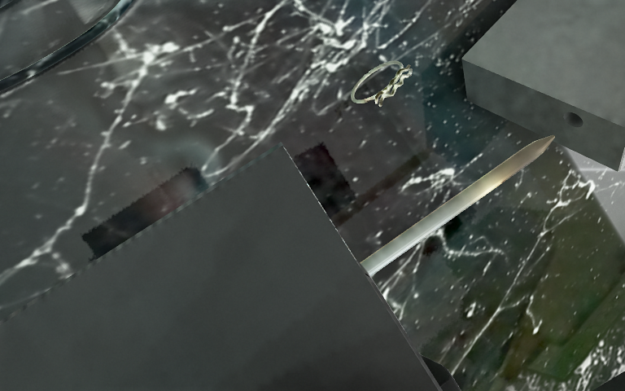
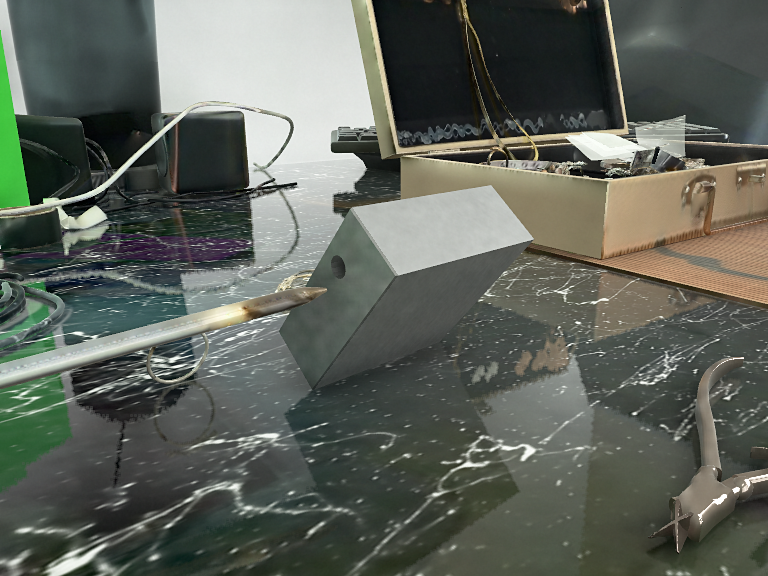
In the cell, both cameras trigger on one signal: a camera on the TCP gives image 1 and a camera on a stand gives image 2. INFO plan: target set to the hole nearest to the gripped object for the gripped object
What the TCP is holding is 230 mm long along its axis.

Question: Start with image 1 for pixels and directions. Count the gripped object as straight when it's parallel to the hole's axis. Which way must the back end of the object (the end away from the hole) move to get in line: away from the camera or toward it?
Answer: Away from the camera
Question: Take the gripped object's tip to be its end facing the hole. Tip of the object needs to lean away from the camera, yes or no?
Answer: No
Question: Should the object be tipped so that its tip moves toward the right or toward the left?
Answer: Its tip should move toward the left.
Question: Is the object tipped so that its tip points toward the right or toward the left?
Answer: Its tip points toward the right.
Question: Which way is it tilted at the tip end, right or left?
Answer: right
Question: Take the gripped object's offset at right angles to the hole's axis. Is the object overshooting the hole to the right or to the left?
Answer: left
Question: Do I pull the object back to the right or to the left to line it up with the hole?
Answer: right
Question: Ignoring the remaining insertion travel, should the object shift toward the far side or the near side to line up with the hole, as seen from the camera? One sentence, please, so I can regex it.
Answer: It should shift toward the near side.
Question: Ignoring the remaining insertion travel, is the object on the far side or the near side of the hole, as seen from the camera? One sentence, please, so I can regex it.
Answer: It is on the far side.
